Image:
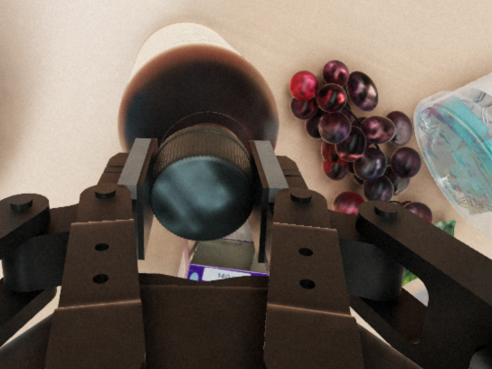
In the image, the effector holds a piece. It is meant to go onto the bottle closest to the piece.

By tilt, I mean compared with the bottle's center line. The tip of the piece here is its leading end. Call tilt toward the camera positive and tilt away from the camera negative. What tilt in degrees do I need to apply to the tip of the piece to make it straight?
-7.7°

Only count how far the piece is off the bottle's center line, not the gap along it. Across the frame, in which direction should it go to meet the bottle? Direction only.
right

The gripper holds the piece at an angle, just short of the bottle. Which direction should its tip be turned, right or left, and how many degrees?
Left, 6.7 degrees

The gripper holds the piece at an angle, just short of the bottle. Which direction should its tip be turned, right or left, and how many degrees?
Left, 6.7 degrees

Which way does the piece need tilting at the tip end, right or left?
Left
